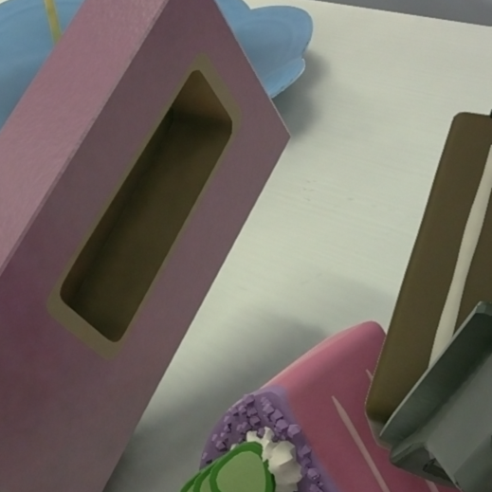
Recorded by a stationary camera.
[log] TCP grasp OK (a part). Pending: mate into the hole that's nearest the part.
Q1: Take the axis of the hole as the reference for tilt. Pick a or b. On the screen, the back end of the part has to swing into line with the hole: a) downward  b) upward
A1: a
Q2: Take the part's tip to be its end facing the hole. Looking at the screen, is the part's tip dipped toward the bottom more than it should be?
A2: Yes
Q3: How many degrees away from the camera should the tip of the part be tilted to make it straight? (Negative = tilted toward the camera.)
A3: 10°
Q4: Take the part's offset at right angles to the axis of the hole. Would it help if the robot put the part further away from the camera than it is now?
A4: Yes
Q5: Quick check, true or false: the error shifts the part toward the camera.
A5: True
